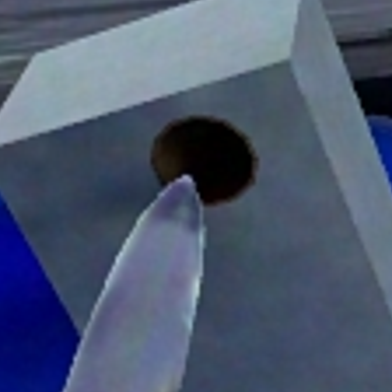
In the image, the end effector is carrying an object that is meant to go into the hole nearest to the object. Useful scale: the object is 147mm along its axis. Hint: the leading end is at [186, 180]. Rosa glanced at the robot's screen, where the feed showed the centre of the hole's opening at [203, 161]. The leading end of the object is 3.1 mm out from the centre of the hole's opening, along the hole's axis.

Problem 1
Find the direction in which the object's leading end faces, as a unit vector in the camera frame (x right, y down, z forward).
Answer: [0.24, -0.49, 0.84]

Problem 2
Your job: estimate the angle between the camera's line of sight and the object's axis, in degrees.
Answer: 33.4°

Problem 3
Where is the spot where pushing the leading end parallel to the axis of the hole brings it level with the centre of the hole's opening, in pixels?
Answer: [189, 170]

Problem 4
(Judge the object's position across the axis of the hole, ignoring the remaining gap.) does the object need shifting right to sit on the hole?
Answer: yes

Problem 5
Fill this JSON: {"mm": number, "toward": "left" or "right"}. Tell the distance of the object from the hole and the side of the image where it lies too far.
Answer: {"mm": 2, "toward": "left"}

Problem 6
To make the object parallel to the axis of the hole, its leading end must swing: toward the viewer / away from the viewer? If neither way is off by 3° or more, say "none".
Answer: none

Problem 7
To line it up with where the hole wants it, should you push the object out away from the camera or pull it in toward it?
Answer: Pull in

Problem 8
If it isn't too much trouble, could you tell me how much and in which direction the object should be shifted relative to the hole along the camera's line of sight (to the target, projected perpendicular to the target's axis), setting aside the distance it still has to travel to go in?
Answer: 3 mm toward the camera
